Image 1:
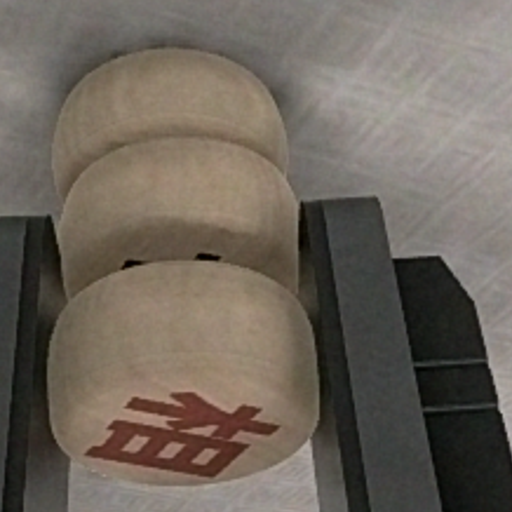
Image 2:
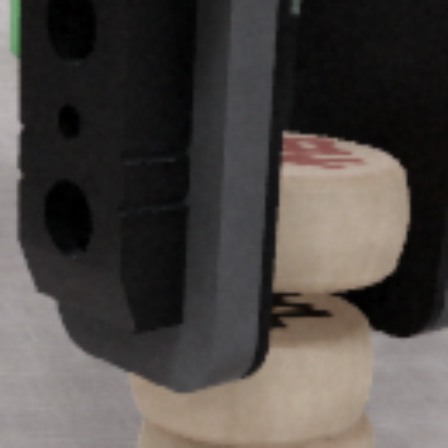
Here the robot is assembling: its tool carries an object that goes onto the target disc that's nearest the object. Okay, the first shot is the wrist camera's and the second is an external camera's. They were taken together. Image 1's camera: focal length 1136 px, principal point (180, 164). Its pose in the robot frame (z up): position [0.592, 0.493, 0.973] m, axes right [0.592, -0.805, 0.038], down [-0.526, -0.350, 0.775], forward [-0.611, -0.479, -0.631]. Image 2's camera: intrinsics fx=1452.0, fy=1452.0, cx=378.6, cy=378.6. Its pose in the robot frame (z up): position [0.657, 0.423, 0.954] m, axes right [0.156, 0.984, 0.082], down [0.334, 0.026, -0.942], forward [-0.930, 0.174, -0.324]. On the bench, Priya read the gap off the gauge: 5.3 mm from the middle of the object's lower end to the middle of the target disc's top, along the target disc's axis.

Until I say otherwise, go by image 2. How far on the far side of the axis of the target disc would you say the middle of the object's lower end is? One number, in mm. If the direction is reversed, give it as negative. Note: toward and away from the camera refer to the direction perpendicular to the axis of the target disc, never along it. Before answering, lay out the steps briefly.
Image 2: leading end at (277, 261), target disc at (254, 307)
Image 1: leading end at (180, 326), target disc at (183, 292)
Let g be the gap along the axis, d the offset away from image 2's camera, and s the offset to the right in image 2
s ≈ 2.0 mm
In image 2 it looks 4.6 mm out along the axis: 0.96 g + 0.28 d = 4.6
In image 1 it looks -0.4 mm across the axis (right is positive): -0.69 d - 0.73 s = -0.4
Solving: g = 5.2 mm, d = -1.5 mm
Final answer: -1.5
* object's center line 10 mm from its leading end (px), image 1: (185, 426)
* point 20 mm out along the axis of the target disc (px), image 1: (192, 490)
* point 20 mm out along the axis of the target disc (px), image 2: (265, 106)
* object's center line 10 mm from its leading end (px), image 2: (284, 160)
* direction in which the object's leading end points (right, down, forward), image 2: [-0.09, 0.94, 0.34]
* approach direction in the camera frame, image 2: [-0.08, 0.94, 0.32]
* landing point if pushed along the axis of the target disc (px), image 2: (274, 313)
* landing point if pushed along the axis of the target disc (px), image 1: (178, 279)
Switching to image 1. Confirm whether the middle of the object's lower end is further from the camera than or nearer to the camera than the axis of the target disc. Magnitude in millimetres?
nearer, 2.5 mm
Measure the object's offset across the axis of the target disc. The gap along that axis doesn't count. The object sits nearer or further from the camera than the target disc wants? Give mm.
Nearer, 2.5 mm.
